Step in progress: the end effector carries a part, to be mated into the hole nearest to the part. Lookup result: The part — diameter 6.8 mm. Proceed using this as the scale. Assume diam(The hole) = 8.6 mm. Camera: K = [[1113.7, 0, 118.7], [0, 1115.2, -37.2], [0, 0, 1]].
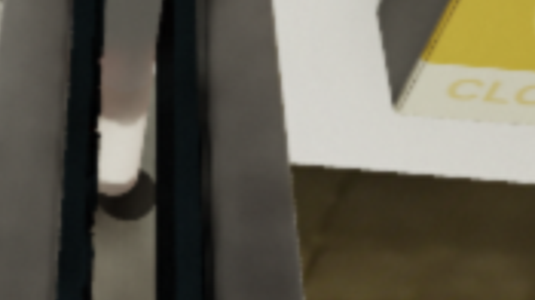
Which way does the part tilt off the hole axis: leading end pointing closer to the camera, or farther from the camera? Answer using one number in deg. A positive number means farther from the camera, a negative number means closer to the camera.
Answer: +4
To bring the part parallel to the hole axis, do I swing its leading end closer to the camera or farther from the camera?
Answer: Closer
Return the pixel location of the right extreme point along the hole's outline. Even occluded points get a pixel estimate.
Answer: (156, 200)
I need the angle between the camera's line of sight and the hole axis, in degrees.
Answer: 31
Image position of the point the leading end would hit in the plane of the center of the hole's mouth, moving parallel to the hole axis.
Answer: (109, 186)
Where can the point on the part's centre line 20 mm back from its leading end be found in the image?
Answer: (121, 94)
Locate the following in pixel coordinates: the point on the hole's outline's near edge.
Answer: (119, 219)
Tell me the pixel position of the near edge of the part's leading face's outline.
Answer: (106, 196)
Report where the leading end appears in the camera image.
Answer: (112, 173)
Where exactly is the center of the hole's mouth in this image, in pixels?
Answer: (125, 191)
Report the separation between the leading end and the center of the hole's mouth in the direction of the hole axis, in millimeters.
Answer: 3
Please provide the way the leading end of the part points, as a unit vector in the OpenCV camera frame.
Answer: [-0.06, 0.62, 0.78]
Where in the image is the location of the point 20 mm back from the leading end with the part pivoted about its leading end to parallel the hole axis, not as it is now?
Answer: (132, 88)
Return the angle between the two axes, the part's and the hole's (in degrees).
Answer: 5
